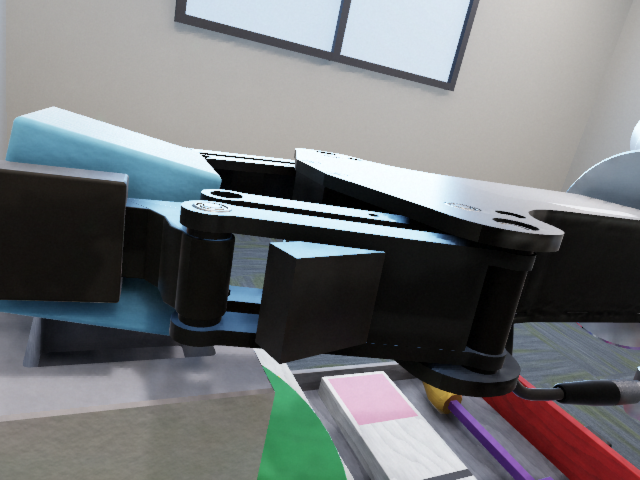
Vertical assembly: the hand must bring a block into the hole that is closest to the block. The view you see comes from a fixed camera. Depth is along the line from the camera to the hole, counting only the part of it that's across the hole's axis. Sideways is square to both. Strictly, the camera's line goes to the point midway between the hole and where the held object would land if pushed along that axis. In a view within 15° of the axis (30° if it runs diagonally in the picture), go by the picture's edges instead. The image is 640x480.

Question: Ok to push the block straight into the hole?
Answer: Not yet. Tilt the block's top 10° to the left and 3° toward the viewer, pivoting on its bottom. Roll it 4° anticlockwise, as seen from its top. Shift the block 6.4 mm to the right. Then guide it straight in.
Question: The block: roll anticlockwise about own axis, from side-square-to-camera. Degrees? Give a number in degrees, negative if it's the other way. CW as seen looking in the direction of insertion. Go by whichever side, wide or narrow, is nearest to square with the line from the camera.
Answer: 1
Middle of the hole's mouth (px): (123,315)
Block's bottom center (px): (89,289)
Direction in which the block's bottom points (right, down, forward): [-0.33, 0.92, 0.19]
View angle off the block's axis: 66°
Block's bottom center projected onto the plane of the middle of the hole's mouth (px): (88,315)
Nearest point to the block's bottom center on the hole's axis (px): (125,290)
